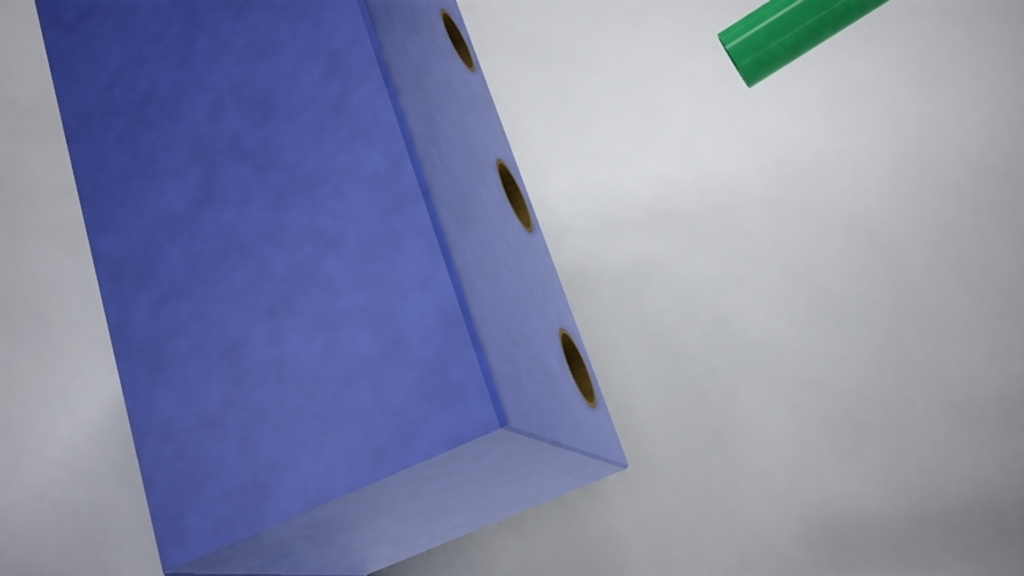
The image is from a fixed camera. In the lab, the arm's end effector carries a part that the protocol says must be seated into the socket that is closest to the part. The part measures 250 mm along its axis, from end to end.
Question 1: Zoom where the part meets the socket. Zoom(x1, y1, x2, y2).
zoom(360, 0, 860, 500)
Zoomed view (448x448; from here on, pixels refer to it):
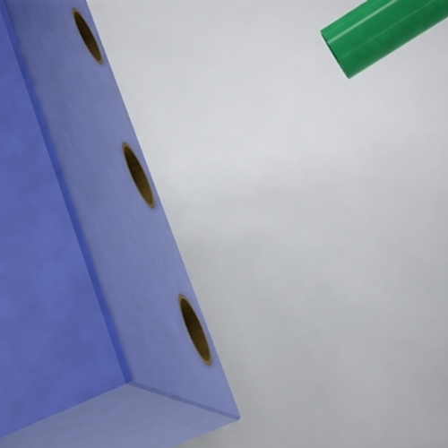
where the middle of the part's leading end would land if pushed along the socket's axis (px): [126, 156]
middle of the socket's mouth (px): [138, 175]
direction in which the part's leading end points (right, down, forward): [-0.84, 0.50, 0.21]
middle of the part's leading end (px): [334, 55]
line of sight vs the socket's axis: 78.0°
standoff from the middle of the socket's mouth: 35.2 mm
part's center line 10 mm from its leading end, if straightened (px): [397, 24]

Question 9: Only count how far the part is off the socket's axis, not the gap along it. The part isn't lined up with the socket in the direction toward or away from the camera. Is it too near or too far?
Too near

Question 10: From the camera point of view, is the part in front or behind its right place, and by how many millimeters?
In front, 1.7 mm

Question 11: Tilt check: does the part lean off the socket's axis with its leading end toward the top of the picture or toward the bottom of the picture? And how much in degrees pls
down, 5.9°

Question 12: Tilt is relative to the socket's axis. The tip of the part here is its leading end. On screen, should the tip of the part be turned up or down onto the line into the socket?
up
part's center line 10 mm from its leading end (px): [393, 18]

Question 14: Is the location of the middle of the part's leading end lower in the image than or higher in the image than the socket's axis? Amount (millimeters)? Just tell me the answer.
higher, 3.5 mm

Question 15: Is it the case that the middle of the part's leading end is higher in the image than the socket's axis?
yes
